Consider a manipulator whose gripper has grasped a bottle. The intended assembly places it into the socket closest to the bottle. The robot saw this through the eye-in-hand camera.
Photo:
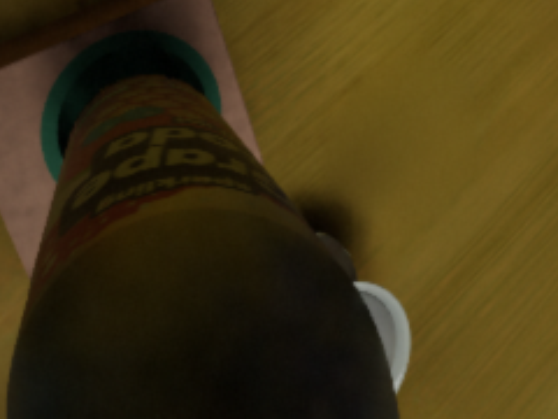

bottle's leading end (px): (148, 155)
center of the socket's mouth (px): (135, 123)
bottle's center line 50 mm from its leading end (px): (159, 204)
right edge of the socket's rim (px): (207, 113)
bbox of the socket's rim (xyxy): [57, 46, 207, 199]
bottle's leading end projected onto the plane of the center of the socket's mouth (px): (133, 136)
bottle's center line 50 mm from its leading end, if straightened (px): (199, 217)

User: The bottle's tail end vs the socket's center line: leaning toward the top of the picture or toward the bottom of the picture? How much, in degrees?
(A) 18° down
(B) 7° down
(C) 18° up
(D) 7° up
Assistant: D

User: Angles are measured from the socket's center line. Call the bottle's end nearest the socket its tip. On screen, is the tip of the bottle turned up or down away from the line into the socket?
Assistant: down

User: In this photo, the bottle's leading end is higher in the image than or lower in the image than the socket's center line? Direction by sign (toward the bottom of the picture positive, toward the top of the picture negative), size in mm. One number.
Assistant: +6

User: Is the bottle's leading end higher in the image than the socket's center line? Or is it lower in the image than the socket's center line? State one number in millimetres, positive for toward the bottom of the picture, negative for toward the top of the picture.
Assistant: +6

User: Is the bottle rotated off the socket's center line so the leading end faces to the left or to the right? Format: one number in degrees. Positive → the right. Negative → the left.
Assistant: +15

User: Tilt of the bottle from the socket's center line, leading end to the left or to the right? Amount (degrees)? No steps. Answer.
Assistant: right, 15°
